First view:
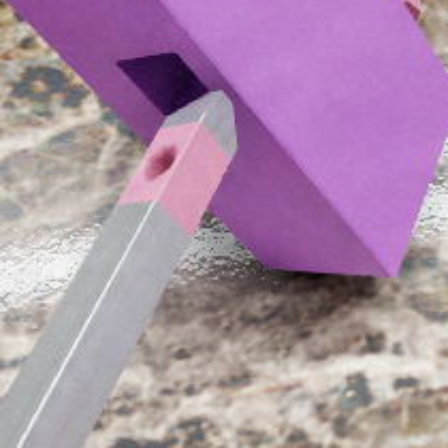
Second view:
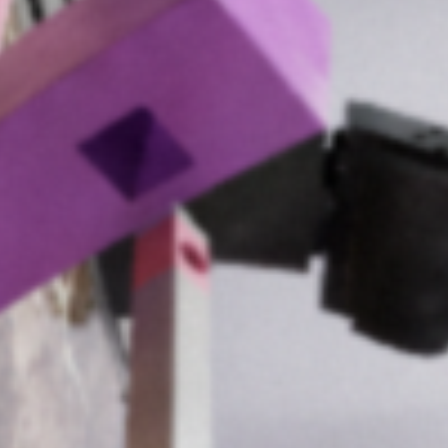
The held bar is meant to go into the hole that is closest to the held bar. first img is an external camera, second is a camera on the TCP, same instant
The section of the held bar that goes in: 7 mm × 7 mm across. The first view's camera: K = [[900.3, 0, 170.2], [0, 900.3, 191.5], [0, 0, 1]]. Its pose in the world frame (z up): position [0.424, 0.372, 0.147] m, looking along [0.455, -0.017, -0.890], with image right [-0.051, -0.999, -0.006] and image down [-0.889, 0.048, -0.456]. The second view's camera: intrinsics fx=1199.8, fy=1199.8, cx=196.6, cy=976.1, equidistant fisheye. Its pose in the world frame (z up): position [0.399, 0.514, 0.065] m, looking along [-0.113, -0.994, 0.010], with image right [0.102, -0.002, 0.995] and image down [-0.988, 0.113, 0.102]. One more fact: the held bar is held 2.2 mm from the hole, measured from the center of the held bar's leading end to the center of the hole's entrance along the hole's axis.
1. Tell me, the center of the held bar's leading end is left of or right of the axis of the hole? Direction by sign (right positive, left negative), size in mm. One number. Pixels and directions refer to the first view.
+7
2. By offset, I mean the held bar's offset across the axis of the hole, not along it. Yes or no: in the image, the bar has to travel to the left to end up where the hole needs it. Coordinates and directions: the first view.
Yes
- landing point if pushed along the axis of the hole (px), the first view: [227, 84]
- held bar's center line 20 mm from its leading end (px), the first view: [152, 222]
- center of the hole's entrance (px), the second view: [135, 154]
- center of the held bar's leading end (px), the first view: [220, 98]
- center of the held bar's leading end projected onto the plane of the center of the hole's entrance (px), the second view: [173, 204]
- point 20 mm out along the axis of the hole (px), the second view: [115, 231]
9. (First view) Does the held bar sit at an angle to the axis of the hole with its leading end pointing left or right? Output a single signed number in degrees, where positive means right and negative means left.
+2
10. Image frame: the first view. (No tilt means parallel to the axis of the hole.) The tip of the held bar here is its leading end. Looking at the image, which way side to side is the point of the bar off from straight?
Right
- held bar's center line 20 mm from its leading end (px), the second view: [170, 295]
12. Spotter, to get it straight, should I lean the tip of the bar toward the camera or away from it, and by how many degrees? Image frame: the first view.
Toward the camera, 5°
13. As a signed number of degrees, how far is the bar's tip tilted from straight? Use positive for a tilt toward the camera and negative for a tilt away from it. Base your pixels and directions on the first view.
-5°
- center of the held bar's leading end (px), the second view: [171, 213]
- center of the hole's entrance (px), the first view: [169, 86]
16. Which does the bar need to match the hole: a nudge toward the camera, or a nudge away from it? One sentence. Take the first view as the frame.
It needs a nudge away from the camera.
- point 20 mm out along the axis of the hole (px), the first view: [103, 208]
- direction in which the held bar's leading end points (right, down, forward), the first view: [0.42, -0.76, 0.50]
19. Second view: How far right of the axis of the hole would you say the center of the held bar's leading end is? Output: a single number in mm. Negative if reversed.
+7
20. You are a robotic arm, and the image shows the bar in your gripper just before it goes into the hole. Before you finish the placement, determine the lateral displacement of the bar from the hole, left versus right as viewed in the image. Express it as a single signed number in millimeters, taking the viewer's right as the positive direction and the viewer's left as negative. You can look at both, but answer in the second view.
+7 mm
